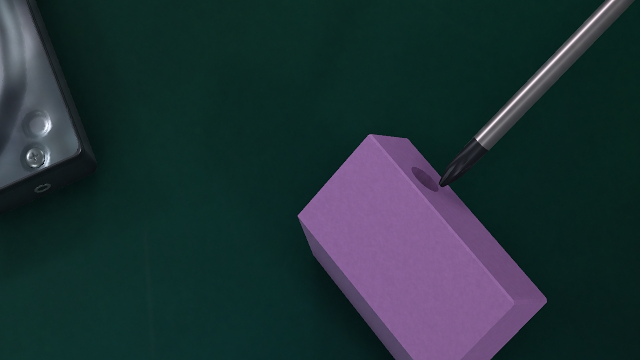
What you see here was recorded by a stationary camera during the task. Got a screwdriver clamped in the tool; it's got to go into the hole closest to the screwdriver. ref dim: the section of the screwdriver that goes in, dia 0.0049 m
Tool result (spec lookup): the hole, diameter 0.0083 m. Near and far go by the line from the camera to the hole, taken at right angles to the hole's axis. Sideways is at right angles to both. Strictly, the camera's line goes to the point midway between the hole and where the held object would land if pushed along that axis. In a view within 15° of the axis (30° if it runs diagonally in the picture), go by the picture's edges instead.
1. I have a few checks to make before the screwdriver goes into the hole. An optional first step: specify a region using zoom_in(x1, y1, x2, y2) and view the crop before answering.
zoom_in(390, 120, 510, 240)
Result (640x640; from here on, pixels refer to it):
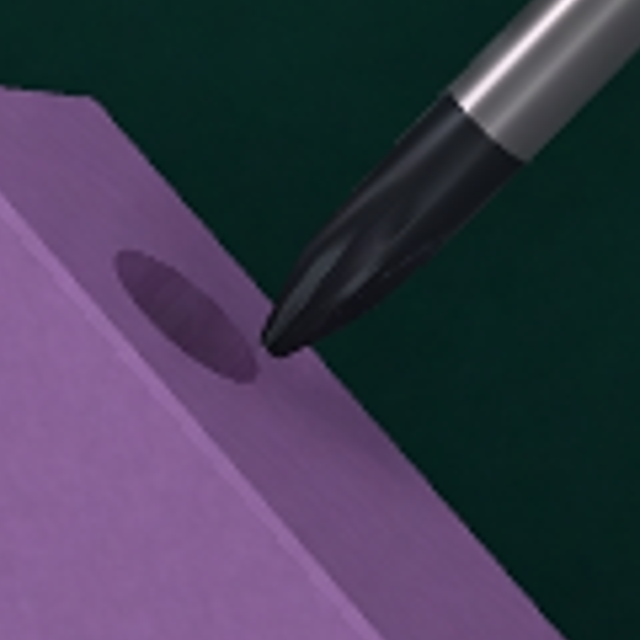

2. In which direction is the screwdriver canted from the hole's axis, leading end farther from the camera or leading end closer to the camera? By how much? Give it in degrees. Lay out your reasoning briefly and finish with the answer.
Leading end at (269,350)
10 mm back along its center line: (426,190)
If it were straight, that would be at (416,189)
The difference has a component of 8.0 px farther from the camera
At about 6.44 px/mm, that's 8.0 / 6.44 = 1.2 mm
Its rear end leans asin(1.2 / 10) = 7° that way, so its leading end points closer to the camera
Final answer: Closer, 7 degrees

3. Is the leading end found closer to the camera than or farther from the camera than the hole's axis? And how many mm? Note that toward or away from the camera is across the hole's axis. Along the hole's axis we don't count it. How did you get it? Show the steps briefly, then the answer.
Leading end at (269,350), hole at (186,315)
Gap along the axis ≈ 0.9 mm
Pushed straight in, it lands at (257,363)
Its miss has a component of 11.9 px farther from the camera
Scale that way ≈ 7.04 px/mm
Offset = 11.9 / 7.04 = 1.7 mm
Final answer: Farther, 1.7 mm

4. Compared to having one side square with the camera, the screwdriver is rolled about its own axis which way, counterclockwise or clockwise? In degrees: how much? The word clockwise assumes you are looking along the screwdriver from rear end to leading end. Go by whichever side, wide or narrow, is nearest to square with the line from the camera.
Clockwise, 21 degrees

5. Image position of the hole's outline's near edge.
(166,337)

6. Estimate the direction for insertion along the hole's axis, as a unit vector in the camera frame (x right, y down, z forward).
[-0.62, 0.70, 0.35]

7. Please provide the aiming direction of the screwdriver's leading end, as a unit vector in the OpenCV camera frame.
[-0.67, 0.70, 0.24]

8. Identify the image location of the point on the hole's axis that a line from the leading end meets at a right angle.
(199,302)

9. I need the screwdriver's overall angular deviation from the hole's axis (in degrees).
7 degrees
